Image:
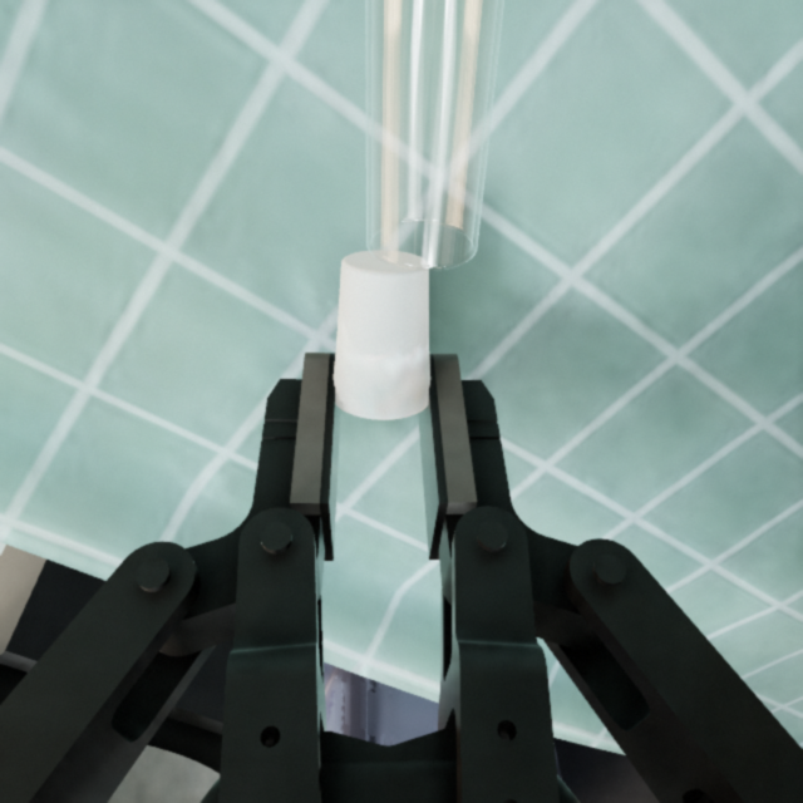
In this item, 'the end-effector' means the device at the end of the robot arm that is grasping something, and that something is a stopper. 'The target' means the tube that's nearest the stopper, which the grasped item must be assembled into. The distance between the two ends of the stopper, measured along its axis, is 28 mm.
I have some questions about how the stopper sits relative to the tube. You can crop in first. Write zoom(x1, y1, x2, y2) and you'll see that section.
zoom(240, 190, 540, 490)
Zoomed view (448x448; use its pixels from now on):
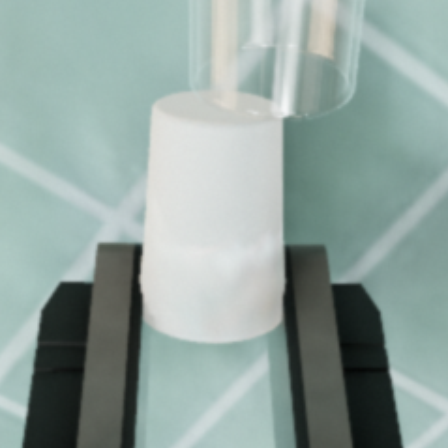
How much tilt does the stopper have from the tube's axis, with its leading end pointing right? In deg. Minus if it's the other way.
0
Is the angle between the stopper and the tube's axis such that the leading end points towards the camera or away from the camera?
Away
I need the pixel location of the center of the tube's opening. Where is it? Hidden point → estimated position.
(272, 82)
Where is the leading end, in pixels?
(217, 104)
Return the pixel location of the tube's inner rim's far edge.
(271, 50)
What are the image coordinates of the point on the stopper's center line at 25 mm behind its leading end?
(212, 289)
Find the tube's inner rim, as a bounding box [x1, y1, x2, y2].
[196, 50, 347, 118]
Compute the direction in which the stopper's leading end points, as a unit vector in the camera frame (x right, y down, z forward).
[0.04, -0.89, -0.45]
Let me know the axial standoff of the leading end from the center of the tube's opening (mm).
3.1 mm
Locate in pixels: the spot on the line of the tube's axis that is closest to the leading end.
(270, 106)
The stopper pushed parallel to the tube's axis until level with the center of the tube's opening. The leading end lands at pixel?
(217, 81)
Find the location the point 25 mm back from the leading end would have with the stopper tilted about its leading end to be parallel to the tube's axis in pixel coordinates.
(214, 269)
